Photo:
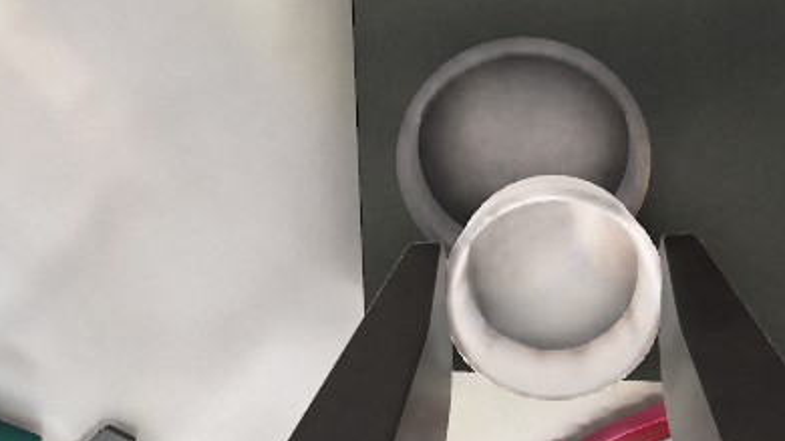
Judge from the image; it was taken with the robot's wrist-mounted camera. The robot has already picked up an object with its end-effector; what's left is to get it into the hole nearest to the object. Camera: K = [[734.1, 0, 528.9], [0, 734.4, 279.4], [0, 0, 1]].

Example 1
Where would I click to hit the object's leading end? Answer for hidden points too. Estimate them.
[552, 267]

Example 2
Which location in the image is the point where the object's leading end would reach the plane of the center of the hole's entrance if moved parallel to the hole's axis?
[550, 247]

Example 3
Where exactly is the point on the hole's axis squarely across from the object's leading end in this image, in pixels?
[523, 185]

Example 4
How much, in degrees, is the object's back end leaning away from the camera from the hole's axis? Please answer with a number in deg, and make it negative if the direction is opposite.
-10

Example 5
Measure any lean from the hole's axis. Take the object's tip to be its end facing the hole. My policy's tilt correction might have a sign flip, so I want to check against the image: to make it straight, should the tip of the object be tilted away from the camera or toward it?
The tip should be tilted toward the camera.

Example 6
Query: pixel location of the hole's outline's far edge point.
[529, 270]

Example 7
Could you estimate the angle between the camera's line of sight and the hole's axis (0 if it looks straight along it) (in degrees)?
19

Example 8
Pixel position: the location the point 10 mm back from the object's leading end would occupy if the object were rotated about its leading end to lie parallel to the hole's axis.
[554, 301]

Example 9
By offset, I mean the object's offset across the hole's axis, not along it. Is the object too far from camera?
Yes

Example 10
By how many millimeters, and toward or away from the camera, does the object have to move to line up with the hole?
12.8 mm toward the camera.

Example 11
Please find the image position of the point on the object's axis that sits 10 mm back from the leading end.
[553, 289]

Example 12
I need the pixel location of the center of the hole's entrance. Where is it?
[523, 168]

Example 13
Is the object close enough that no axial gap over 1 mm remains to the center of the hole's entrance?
No

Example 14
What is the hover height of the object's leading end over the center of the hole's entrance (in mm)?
6.9
